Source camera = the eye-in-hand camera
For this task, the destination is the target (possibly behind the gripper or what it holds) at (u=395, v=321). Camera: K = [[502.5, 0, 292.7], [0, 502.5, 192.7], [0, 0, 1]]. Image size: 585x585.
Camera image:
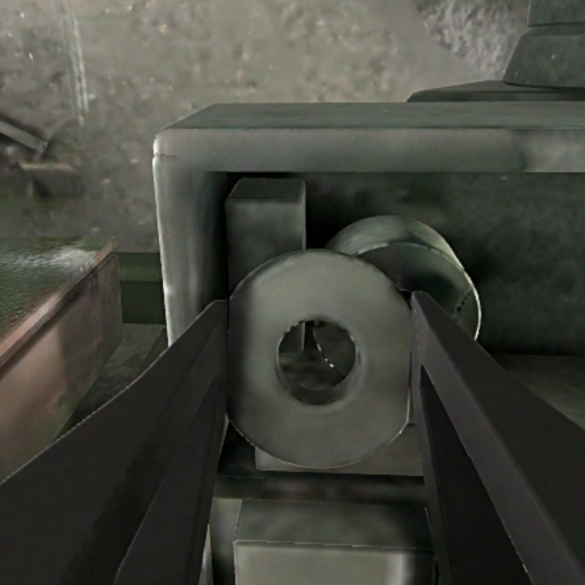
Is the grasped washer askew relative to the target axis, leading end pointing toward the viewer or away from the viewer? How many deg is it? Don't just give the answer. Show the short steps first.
If it were straight, the grasped washer would be seen about 33° from end-on
It's seen about 18° from end-on
Its back end leans 33 - 18 = 15° toward the viewer, so its leading end points away from the viewer
=> away, 15°
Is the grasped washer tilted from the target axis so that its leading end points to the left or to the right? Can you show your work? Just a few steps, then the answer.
Leading end at [316, 350]
10 mm back along its center line: [316, 366]
If it were straight, that would be at [316, 378]
The difference has a component of 1.8 px to the right
At about 4.83 px/mm, that's 1.8 / 4.83 = 0.4 mm
Its back end leans asin(0.4 / 10) = 2° that way, so its leading end points to the left
=> left
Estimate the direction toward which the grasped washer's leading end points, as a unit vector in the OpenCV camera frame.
[0.06, -0.01, 1.00]
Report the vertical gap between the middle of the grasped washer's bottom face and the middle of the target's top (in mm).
9.2 mm
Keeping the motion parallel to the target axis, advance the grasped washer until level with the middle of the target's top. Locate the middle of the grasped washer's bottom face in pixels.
[317, 328]
